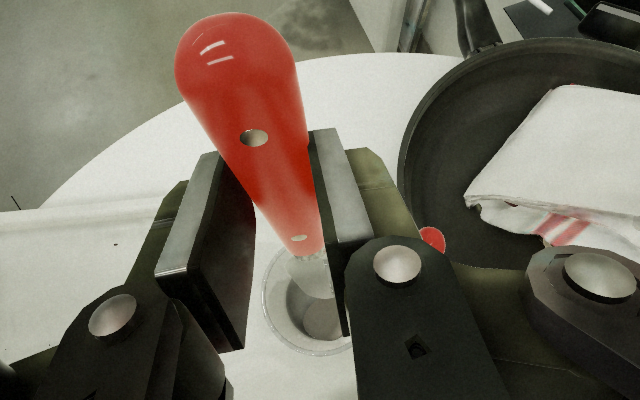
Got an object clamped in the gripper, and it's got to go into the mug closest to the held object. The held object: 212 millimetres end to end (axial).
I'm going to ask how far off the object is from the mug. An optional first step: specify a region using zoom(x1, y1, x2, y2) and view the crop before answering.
zoom(240, 150, 490, 400)
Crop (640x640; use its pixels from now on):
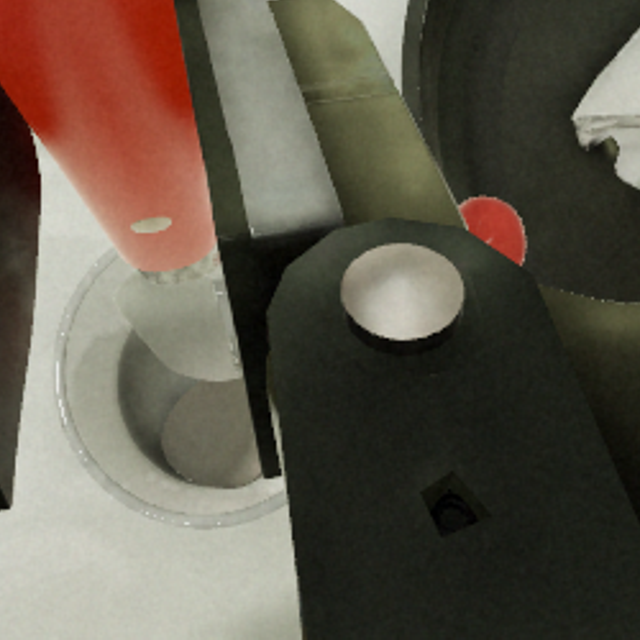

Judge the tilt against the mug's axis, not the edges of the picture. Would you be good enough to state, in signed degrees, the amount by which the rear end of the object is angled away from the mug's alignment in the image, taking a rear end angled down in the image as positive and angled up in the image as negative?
-6°

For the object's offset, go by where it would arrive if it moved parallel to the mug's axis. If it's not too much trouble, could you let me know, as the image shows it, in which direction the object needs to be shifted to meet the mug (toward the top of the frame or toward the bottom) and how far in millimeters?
Toward the top of the frame, 4 mm

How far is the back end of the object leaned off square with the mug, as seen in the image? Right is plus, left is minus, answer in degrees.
-2°

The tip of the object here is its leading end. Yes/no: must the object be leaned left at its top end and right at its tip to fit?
no
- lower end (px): (222, 378)
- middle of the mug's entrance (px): (203, 362)
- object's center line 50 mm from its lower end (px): (205, 340)
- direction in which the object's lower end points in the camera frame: [0.09, 0.41, 0.91]
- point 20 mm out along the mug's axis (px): (198, 356)

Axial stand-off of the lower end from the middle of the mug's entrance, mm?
Can't tell exactly when looking along the axis: probably 0 to 13 mm. A look from the side would settle it.
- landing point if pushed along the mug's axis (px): (222, 379)
